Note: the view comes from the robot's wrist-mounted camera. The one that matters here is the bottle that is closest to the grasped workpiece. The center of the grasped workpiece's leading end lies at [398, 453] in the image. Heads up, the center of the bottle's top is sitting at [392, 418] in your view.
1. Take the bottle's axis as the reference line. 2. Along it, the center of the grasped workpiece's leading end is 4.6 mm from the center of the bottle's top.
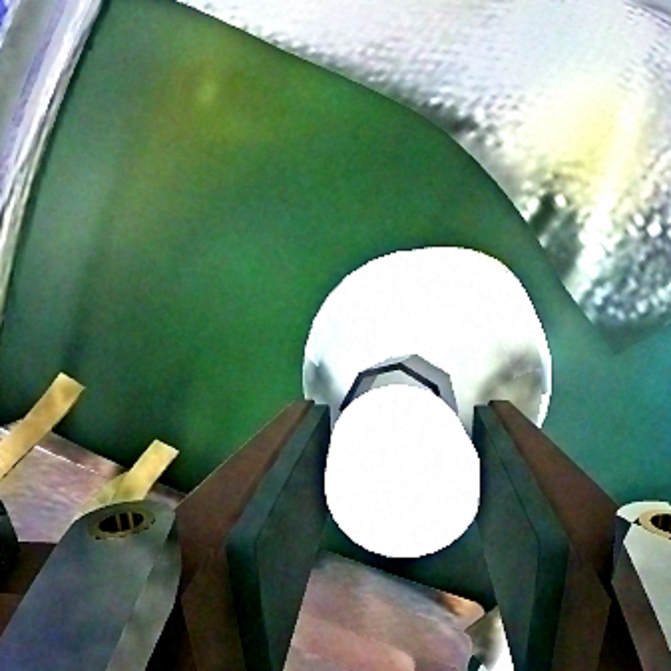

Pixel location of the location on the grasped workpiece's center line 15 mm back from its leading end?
[398, 478]
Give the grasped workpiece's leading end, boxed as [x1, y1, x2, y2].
[330, 385, 467, 516]
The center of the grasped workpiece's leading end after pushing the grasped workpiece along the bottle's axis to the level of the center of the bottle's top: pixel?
[403, 447]
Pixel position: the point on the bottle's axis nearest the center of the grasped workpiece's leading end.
[386, 423]
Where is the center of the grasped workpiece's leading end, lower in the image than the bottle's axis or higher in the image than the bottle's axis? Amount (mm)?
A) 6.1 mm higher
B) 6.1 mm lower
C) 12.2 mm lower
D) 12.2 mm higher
B
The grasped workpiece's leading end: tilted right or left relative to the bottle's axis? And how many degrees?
Left, 14°
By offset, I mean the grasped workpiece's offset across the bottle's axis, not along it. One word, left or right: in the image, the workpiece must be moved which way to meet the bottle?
left
